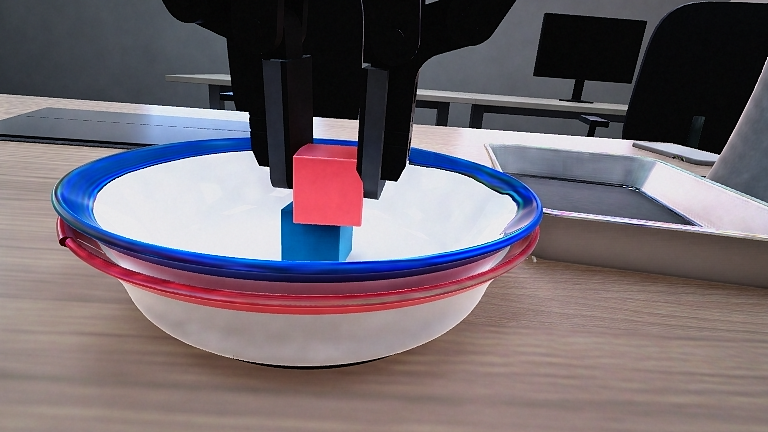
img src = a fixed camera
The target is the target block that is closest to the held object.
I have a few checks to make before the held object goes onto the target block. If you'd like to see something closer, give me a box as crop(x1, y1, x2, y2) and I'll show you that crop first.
crop(250, 110, 430, 290)
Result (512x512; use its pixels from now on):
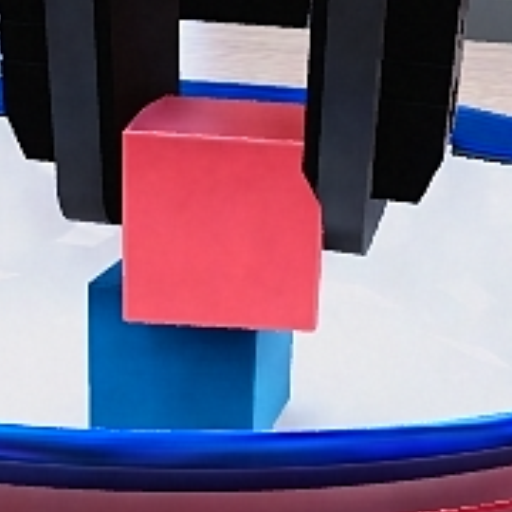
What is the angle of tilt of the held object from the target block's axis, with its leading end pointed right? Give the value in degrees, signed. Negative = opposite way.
0
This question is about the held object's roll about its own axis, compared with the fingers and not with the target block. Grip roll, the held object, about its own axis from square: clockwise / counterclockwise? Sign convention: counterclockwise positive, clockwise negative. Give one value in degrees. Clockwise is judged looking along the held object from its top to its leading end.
9
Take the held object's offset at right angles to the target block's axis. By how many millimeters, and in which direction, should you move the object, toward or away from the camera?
11.7 mm away from the camera
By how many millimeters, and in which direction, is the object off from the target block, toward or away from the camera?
11.7 mm toward the camera
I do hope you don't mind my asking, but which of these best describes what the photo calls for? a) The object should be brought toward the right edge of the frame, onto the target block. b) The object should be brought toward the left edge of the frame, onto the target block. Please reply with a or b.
b
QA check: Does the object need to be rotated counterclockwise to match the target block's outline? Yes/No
No
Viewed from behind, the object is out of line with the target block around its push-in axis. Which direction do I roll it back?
Clockwise
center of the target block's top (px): (198, 267)
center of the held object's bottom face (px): (229, 296)
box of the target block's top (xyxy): [85, 235, 299, 303]
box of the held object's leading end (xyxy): [122, 263, 321, 333]
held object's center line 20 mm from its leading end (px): (234, 120)
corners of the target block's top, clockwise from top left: (85, 282), (146, 235), (299, 253), (258, 303)
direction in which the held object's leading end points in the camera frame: [-0.07, 0.94, 0.34]
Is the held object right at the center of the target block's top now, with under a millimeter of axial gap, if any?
yes
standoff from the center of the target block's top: 0.4 mm
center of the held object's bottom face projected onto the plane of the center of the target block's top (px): (229, 299)
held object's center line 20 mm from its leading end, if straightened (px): (234, 119)
